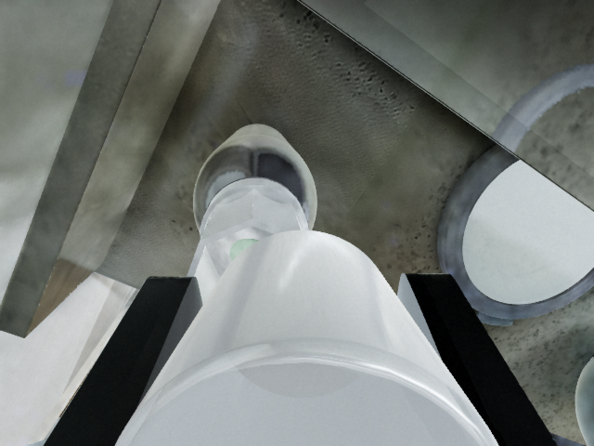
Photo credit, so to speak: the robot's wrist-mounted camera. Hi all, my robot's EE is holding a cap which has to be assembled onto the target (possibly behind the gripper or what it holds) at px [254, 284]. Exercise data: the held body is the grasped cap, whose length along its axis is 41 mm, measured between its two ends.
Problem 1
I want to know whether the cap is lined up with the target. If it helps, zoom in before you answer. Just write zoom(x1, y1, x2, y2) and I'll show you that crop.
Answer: zoom(130, 116, 460, 446)
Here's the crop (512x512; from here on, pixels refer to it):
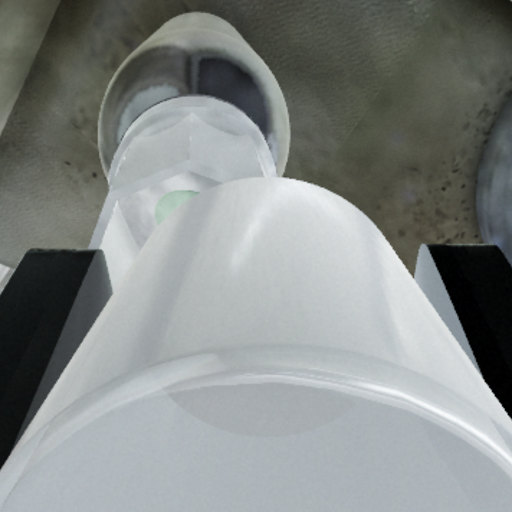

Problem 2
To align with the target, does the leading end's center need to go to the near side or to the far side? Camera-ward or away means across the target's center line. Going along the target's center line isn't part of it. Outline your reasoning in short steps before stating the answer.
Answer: Leading end at (266, 316), target at (192, 262)
Gap along the axis ≈ 9.8 mm
Pushed straight on, it lands at (258, 276)
Its miss has a component of 20.6 px to the far side
Scale that way ≈ 6.19 px/mm
Offset = 20.6 / 6.19 = 3.3 mm
So: near side

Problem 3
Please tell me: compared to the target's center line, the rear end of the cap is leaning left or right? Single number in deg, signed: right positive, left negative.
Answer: -6

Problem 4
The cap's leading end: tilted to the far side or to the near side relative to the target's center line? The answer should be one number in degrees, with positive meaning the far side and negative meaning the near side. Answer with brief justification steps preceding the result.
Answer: If it were straight, the cap would be seen about 35° from end-on
It's seen about 25° from end-on
Its rear end leans 35 - 25 = 10° to the near side, so its leading end points to the far side
So: +10

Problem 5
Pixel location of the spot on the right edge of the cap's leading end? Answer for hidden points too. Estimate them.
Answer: (407, 306)

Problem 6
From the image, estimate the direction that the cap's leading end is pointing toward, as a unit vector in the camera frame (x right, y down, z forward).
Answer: [0.01, -0.15, 0.99]

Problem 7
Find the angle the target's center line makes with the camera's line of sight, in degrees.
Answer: 29
